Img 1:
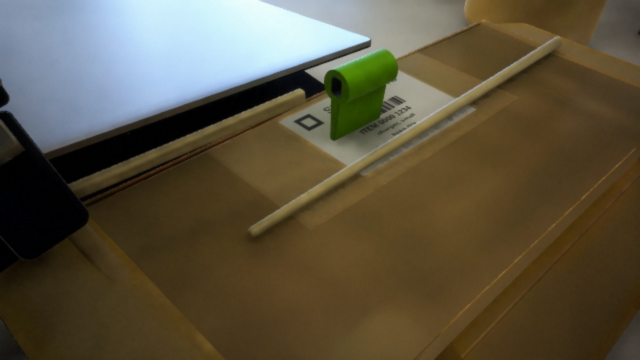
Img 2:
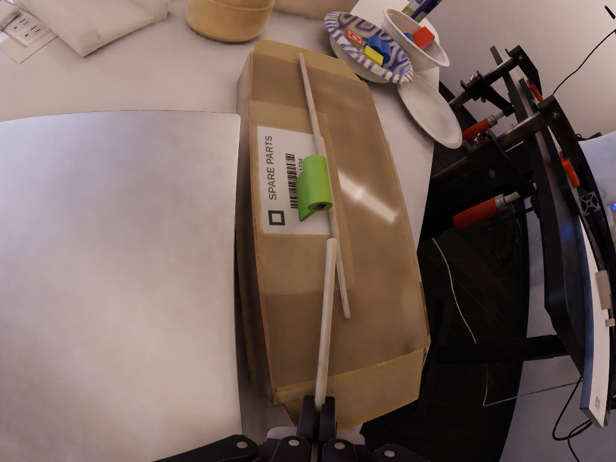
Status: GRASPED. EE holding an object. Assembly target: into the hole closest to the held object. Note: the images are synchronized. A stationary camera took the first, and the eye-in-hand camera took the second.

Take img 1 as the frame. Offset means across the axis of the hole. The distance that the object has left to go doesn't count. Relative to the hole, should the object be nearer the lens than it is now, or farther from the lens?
Farther

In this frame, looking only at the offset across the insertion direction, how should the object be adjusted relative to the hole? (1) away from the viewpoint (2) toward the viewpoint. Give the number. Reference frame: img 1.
1

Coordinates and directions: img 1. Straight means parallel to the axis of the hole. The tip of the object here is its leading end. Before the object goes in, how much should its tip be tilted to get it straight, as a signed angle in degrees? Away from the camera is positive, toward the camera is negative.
+10°

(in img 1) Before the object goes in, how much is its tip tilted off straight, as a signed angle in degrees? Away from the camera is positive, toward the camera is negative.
-10°

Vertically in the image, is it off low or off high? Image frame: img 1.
High

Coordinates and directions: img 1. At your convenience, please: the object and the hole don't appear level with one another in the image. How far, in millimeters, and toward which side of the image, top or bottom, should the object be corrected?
Toward the bottom, 2 mm
